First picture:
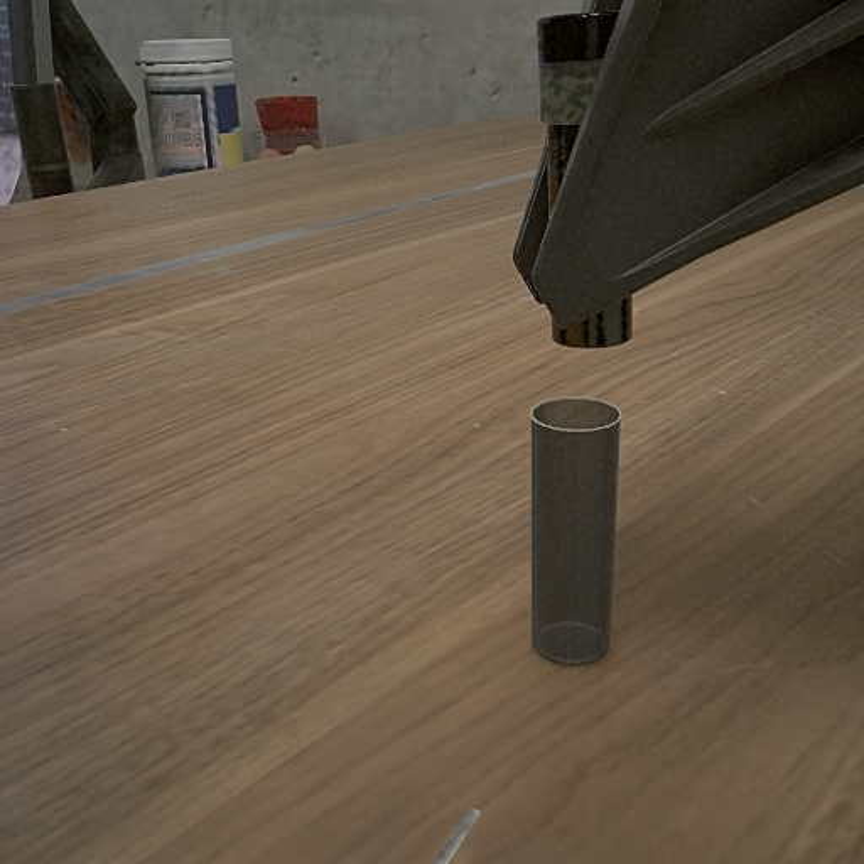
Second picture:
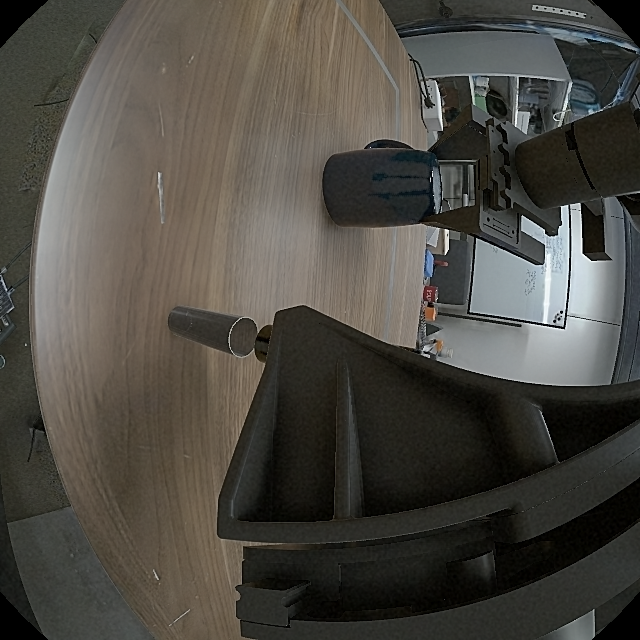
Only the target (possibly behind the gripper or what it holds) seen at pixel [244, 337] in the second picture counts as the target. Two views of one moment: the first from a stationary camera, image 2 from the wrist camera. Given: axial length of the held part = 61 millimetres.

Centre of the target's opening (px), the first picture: (575, 412)
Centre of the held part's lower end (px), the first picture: (591, 338)
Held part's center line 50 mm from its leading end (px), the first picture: (589, 74)
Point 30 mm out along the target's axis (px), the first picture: (578, 271)
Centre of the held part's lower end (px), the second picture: (266, 343)
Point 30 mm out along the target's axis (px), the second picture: (297, 350)
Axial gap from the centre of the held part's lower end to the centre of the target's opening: 17.1 mm
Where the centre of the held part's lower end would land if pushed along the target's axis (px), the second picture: (238, 336)
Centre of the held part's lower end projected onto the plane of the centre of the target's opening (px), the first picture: (589, 418)
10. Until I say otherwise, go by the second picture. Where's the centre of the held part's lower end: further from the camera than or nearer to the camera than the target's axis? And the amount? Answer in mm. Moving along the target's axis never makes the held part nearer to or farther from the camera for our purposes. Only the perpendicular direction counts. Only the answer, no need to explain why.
Nearer, 4.2 mm
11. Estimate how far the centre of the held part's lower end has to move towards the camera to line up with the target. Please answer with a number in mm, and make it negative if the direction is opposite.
-4.2
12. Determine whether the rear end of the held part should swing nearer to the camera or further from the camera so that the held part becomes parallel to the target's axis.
Nearer
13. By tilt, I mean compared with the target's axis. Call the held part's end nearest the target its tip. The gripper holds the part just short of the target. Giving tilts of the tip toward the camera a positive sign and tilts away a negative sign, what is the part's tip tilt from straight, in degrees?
+3°
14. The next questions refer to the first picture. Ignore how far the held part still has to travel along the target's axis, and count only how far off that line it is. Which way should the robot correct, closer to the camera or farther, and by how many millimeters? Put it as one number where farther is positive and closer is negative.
+3.0 mm
